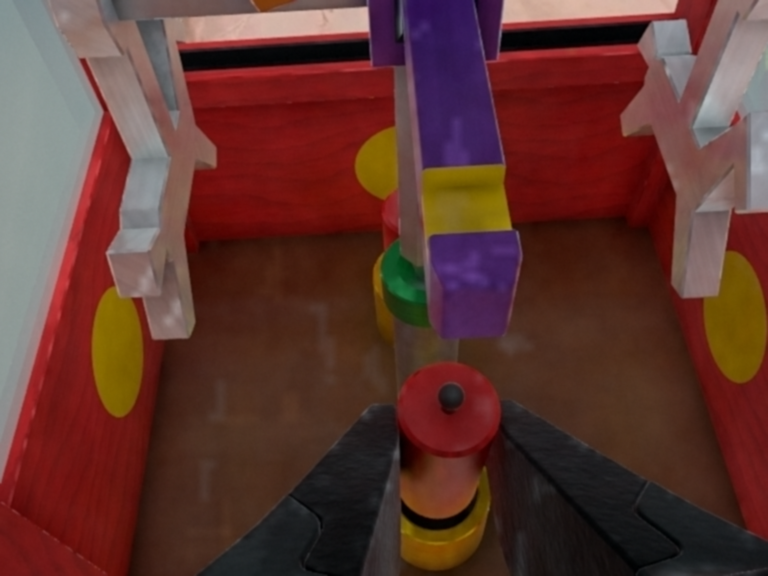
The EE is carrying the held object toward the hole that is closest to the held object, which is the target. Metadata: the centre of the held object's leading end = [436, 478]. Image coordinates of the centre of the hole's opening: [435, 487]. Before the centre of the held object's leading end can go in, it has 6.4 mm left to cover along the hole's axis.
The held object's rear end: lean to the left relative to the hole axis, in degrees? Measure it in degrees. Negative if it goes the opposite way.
-2.5

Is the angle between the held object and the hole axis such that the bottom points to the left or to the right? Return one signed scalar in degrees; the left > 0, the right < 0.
2.5

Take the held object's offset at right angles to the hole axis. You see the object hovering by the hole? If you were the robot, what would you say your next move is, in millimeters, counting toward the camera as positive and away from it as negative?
-1 mm

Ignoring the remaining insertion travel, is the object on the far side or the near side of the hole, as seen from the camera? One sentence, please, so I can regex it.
It is on the near side.

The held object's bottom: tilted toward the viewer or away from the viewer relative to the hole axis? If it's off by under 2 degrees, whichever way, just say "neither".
away

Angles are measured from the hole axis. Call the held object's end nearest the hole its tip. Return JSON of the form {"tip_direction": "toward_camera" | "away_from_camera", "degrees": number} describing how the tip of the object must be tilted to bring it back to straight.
{"tip_direction": "toward_camera", "degrees": 2.9}

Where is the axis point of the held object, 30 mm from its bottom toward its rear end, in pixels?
[448, 412]

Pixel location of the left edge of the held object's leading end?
[395, 475]

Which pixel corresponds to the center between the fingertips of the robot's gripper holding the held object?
[439, 436]

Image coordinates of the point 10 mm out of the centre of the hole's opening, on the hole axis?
[436, 467]

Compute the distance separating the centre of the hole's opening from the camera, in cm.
13.5 cm

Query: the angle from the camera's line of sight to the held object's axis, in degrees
17.5 degrees

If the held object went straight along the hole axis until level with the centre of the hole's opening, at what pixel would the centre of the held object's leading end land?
[435, 491]

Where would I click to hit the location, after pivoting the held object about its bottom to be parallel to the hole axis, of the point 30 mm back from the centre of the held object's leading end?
[439, 401]
